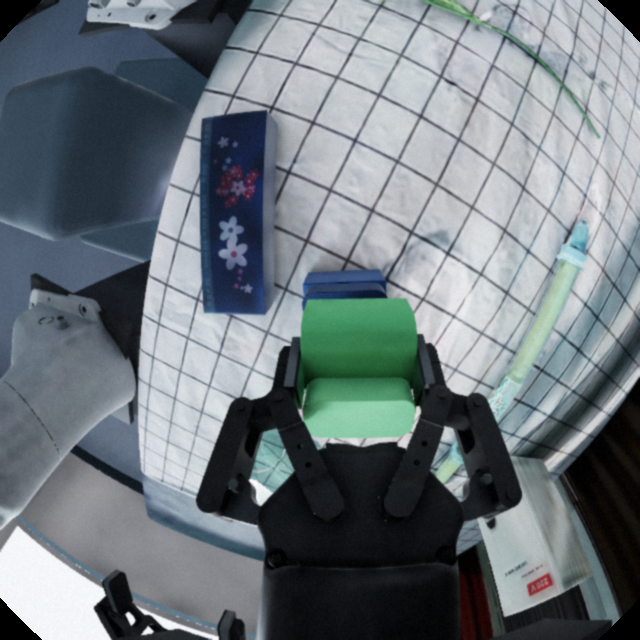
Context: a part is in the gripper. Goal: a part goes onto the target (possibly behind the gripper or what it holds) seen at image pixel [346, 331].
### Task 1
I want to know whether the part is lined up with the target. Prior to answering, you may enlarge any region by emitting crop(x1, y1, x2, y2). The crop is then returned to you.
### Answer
crop(240, 230, 430, 420)
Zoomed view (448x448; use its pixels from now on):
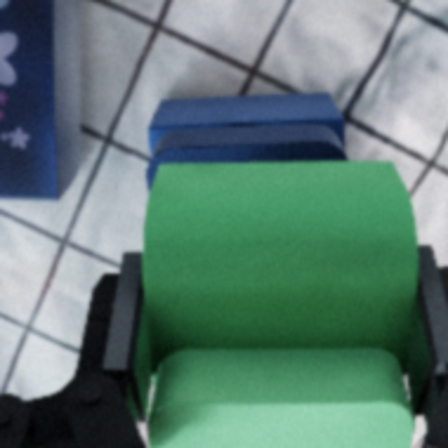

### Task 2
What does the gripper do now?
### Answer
Move the part 7 mm left and 1 mm to the near side. Then guide it straight on.

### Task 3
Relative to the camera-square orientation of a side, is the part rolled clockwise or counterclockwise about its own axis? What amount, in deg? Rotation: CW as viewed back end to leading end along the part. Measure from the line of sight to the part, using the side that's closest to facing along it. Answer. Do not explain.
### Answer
3.3 deg clockwise
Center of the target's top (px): (250, 239)
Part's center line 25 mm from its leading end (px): (279, 314)
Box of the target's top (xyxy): [142, 140, 351, 326]
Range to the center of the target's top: 20.8 cm
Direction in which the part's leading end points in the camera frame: [0.08, -0.42, 0.91]
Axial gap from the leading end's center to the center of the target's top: 16 mm
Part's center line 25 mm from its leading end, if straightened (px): (280, 311)
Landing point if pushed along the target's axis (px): (274, 241)
